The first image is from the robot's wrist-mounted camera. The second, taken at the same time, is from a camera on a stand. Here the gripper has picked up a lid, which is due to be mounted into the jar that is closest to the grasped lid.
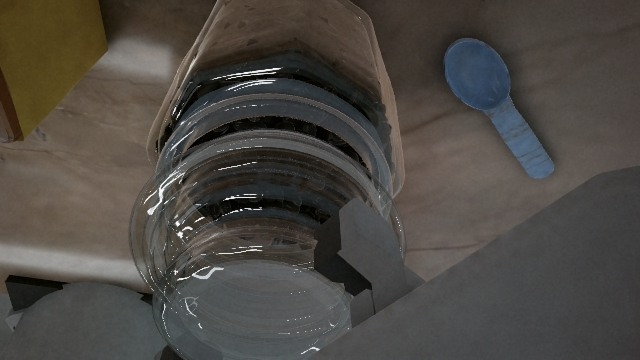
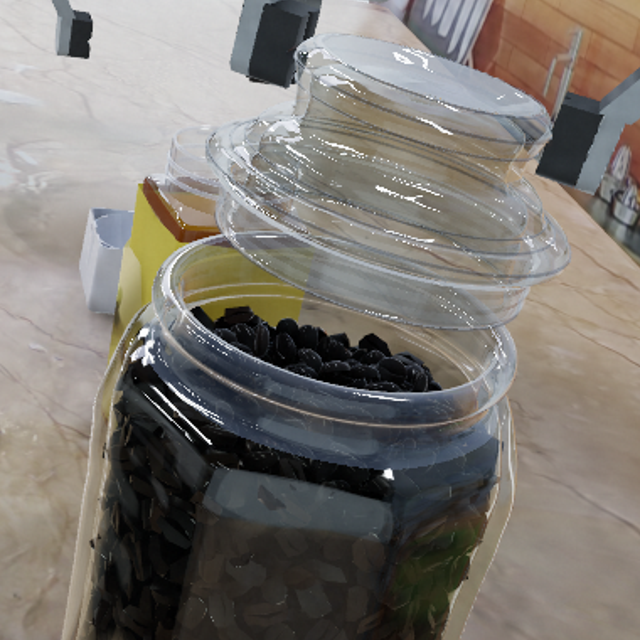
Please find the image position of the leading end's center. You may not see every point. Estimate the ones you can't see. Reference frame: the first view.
(273, 223)

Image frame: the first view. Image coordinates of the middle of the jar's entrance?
(274, 207)

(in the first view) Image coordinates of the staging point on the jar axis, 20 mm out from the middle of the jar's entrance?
(271, 243)

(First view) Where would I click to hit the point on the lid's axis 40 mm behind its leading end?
(262, 308)

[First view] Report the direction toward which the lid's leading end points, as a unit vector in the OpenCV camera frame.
[-0.01, -0.56, 0.83]

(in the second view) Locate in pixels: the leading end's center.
(367, 257)

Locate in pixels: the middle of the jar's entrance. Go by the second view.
(339, 305)

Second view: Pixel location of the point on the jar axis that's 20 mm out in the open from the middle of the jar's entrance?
(358, 234)

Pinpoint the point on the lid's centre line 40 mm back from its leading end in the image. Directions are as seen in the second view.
(419, 103)

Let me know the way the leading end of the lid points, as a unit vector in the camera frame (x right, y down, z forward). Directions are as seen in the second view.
[-0.26, 0.84, 0.47]

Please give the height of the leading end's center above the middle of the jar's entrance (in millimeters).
13.9 mm

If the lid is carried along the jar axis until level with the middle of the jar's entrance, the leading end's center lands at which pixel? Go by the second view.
(354, 306)

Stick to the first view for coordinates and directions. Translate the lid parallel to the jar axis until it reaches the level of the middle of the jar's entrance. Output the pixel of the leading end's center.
(275, 199)

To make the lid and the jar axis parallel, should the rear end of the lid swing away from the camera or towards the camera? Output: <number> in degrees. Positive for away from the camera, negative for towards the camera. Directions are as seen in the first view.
5

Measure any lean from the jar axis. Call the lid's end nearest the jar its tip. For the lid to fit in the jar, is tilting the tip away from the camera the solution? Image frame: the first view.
No

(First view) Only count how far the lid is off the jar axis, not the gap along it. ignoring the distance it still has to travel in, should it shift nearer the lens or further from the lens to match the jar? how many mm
further from the lens, 4.4 mm

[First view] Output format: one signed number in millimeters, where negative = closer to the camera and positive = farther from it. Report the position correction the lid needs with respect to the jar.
4.4

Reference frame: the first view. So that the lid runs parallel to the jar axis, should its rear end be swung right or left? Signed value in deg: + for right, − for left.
1

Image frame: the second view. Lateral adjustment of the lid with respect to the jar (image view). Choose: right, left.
Left

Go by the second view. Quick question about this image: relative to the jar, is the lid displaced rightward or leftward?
It's displaced rightward.
